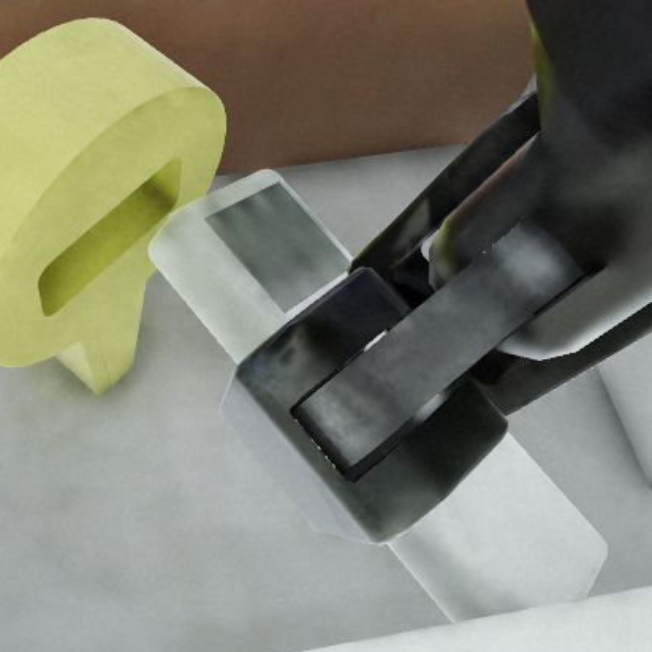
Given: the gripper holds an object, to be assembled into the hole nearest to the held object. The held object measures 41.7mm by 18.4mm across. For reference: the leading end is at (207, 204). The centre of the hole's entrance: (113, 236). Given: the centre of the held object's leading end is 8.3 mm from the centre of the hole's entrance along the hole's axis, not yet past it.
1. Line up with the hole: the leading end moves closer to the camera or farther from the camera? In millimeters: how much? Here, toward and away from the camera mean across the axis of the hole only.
Closer, 14 mm
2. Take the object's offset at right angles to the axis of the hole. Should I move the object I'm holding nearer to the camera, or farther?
I should move it nearer.
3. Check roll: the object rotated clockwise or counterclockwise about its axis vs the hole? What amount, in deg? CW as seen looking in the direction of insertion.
Clockwise, 26°
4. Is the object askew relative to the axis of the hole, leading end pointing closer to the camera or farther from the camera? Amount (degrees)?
Closer, 6°
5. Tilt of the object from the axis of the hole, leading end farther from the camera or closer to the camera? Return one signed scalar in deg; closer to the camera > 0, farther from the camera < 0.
6
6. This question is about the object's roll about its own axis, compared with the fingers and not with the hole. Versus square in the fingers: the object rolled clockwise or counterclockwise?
Clockwise
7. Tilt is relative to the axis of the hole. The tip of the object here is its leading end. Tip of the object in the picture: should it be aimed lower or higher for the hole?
lower
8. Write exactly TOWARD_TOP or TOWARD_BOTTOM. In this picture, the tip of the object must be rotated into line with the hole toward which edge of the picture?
TOWARD_BOTTOM
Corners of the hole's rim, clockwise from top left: (35, 274), (183, 149), (178, 204), (44, 322)
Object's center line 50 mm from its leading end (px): (343, 362)
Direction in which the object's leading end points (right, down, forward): [-0.62, -0.76, 0.19]
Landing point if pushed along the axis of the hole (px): (182, 184)
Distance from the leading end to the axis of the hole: 24 mm
